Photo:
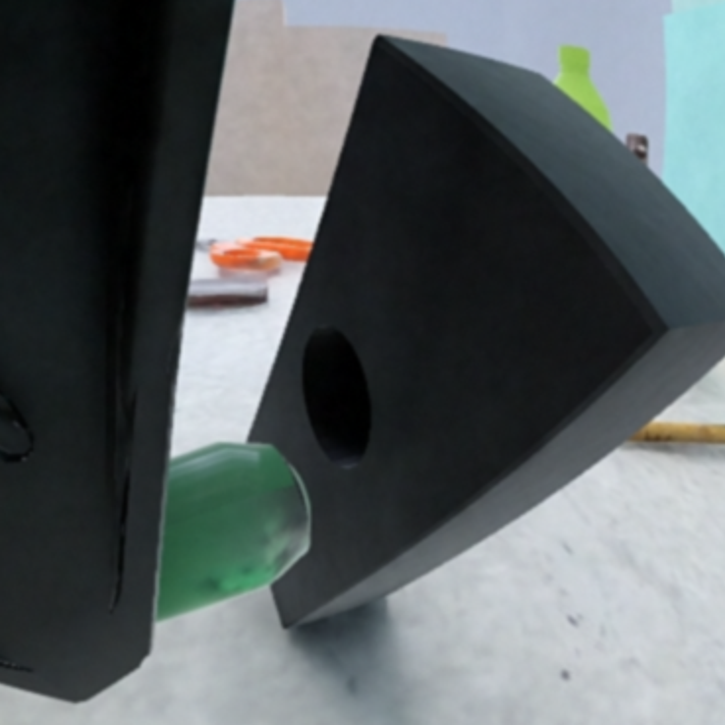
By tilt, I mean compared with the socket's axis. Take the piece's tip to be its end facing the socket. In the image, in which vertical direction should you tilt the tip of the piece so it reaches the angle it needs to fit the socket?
Down
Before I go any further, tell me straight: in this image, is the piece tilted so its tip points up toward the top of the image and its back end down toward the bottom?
Yes
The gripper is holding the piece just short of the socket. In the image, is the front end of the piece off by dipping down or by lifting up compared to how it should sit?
up
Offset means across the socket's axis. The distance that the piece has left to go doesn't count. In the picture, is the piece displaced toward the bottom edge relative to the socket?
Yes
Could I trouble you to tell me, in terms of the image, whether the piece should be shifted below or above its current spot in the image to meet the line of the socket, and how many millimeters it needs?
Above, 11 mm
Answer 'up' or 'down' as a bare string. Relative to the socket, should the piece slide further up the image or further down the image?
up
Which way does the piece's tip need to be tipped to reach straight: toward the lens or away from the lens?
Away from the lens, by 5°.
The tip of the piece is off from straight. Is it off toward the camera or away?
toward
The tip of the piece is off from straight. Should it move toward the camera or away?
away
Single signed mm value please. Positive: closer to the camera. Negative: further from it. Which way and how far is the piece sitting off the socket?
5
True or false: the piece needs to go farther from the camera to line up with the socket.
True
